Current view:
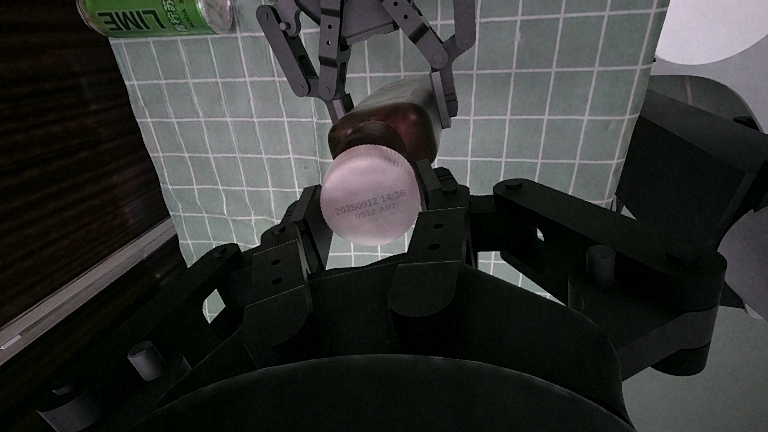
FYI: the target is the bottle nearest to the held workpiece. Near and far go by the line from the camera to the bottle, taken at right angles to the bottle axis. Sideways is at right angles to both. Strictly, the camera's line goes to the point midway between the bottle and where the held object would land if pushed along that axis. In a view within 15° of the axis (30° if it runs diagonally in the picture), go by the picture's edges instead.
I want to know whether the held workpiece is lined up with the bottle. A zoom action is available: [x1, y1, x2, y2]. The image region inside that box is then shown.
[290, 90, 470, 270]
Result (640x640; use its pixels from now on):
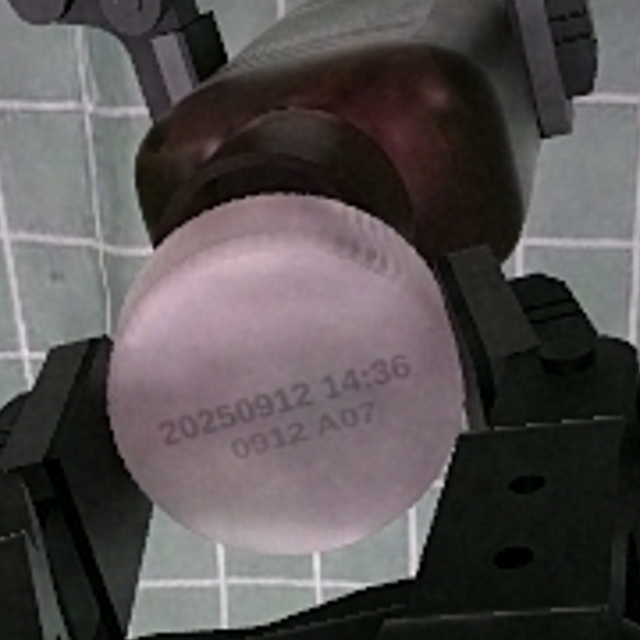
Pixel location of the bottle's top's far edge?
(216, 368)
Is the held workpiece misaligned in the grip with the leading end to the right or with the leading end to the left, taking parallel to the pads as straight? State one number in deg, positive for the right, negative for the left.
0
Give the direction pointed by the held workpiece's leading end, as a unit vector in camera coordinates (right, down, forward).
[-0.05, -0.49, 0.87]
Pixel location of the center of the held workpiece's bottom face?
(285, 354)
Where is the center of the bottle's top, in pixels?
(271, 274)
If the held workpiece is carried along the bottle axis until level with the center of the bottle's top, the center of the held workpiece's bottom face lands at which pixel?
(321, 289)
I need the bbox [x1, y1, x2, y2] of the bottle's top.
[153, 153, 392, 387]
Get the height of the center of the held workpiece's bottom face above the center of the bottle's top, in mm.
22
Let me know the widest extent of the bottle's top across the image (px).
251
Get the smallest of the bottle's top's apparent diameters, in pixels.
224
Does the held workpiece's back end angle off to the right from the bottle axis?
Yes
